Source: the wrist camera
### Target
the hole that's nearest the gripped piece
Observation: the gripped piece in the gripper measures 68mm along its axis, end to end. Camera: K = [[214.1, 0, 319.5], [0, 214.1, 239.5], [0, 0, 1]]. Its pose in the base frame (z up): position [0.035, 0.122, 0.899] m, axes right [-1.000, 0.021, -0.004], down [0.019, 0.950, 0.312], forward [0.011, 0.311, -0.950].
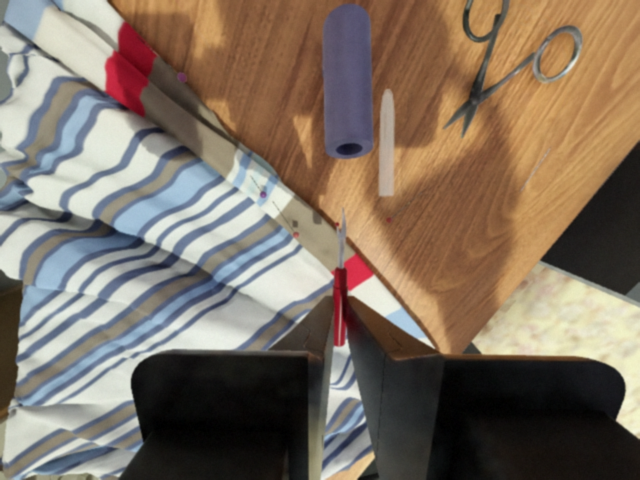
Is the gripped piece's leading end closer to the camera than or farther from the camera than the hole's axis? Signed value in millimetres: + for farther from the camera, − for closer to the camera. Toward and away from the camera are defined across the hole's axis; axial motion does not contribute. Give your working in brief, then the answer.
Leading end at (343, 207), hole at (348, 149)
Gap along the axis ≈ 25.5 mm
Pushed straight in, it lands at (341, 148)
Its miss has a component of 1.8 px closer to the camera
Scale that way ≈ 1.01 px/mm
Offset = 1.8 / 1.01 = 1.8 mm
Answer: -1.8
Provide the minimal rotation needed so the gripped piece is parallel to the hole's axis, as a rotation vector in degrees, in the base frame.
[15, -1, 1]
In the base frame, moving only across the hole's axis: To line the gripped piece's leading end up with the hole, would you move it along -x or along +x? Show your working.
Move right ≈ 3.0 mm, along [-0.99, -0.04, 0.11]
Move farther from the camera ≈ 1.8 mm, along [-0.12, 0.33, -0.94]
x: 3.0 × -0.99 + 1.8 × -0.12 = -3.2 mm
Answer: -x
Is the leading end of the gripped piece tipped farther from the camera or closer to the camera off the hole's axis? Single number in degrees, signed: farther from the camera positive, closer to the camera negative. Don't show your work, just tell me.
-14
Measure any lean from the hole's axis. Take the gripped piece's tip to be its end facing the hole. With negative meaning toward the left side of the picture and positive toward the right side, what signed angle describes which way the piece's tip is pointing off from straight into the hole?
+3°
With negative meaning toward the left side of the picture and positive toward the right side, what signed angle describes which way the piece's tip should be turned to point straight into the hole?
-3°
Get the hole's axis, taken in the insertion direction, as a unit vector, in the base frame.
[0.00, -0.94, -0.33]
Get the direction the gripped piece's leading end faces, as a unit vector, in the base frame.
[-0.03, -1.00, -0.08]
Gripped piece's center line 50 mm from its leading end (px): (339, 311)
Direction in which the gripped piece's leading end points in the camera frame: [0.01, -0.97, -0.23]
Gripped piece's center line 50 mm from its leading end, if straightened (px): (345, 324)
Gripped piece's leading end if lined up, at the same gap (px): (350, 207)
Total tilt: 15°
